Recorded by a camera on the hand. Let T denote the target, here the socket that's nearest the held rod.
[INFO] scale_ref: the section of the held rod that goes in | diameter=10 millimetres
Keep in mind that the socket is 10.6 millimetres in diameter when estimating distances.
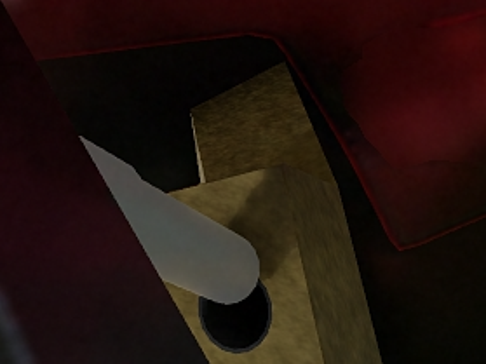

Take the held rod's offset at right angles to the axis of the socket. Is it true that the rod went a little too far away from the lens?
Yes
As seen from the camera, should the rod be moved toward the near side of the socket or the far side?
near
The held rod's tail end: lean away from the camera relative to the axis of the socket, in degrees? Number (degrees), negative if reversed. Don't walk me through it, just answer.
-4
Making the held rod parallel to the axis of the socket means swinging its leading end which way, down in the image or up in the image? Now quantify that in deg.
Up, 6°
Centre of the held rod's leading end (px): x=229, y=269
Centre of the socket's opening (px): x=233, y=309
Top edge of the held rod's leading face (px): x=233, y=234
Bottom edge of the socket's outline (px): x=230, y=348
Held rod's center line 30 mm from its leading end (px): x=131, y=220
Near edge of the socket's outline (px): x=268, y=316
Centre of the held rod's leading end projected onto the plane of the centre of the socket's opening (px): x=232, y=269
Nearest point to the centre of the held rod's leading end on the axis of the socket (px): x=230, y=308
